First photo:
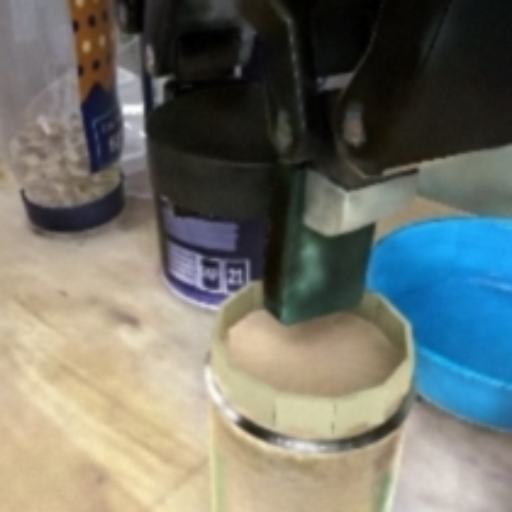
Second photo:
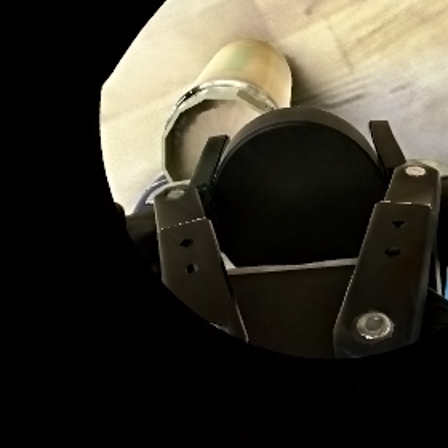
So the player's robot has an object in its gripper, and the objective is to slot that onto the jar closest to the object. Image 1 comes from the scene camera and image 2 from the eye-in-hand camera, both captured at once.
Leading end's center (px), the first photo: (253, 170)
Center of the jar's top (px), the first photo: (310, 329)
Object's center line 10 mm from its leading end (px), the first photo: (255, 130)
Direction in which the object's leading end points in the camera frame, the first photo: [0.03, 0.85, 0.53]
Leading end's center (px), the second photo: (299, 187)
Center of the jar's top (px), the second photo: (220, 154)
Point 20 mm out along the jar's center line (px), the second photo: (210, 181)
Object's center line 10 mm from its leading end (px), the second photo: (299, 204)
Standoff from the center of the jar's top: 26.6 mm
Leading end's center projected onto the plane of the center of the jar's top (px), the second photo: (300, 151)
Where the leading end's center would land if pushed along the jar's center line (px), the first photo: (251, 264)
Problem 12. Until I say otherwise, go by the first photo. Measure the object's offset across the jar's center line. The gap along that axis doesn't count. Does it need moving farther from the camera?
No.
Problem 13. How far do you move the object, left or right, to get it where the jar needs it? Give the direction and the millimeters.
14.7 mm right
